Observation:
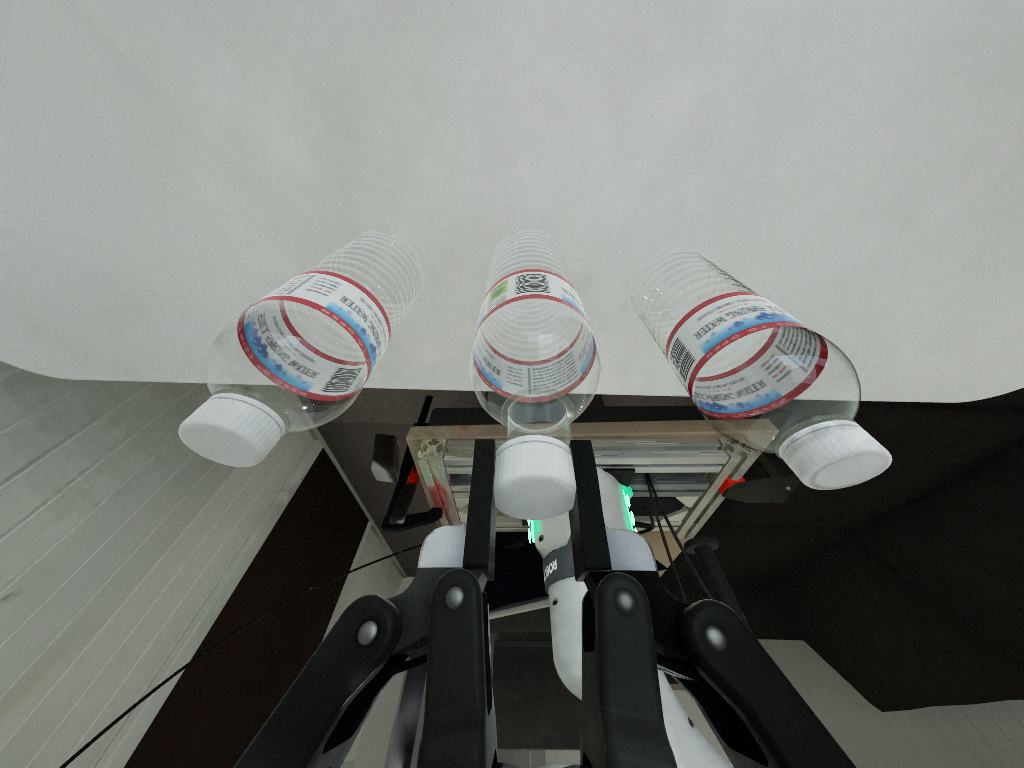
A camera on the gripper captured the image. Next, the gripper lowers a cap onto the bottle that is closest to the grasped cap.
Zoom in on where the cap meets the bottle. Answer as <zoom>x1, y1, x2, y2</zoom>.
<zoom>450, 340, 610, 500</zoom>
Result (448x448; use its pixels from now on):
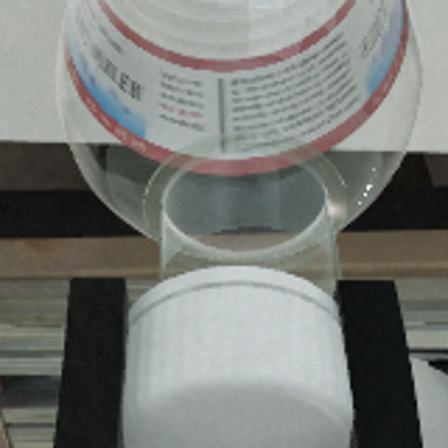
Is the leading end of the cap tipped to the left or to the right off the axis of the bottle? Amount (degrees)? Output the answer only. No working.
0°
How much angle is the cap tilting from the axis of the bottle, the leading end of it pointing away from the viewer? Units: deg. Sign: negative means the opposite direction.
1
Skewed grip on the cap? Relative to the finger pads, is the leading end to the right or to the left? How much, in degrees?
0°
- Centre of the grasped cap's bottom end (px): [233, 340]
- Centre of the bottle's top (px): [245, 214]
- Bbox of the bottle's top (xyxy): [143, 137, 348, 279]
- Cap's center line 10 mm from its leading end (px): [236, 411]
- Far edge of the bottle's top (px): [248, 280]
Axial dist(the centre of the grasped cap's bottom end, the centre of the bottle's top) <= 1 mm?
No
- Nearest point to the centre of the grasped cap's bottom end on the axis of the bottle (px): [253, 340]
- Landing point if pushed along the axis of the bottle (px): [228, 214]
